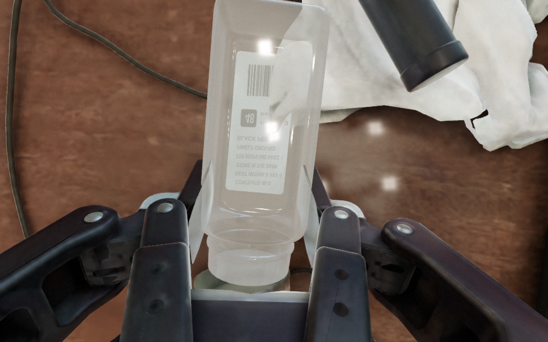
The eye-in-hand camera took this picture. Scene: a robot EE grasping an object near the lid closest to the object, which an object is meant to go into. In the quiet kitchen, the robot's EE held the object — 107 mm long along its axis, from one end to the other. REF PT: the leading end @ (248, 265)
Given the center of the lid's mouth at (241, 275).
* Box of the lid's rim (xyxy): [194, 260, 286, 295]
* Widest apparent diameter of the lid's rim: 94 px
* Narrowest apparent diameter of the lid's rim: 32 px
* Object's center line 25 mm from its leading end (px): (253, 212)
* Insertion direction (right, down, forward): [0.09, 1.00, 0.00]
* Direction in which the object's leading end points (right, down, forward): [-0.10, 0.99, 0.11]
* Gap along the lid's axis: 4.8 mm
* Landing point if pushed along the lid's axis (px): (249, 276)
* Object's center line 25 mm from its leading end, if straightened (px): (244, 211)

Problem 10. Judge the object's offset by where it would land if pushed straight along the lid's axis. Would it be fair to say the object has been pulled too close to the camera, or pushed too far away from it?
pulled

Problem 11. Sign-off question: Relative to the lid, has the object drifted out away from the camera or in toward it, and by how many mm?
In toward the camera, 2.5 mm

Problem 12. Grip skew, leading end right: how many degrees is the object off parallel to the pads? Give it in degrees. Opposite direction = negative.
-2

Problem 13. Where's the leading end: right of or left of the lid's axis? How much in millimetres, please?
3.8 mm right

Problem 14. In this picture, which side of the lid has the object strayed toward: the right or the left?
It has strayed toward the right.

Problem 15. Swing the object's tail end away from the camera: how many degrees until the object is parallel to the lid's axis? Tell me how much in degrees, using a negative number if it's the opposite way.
7

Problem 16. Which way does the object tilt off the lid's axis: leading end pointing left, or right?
Left

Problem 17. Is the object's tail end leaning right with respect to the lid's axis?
Yes
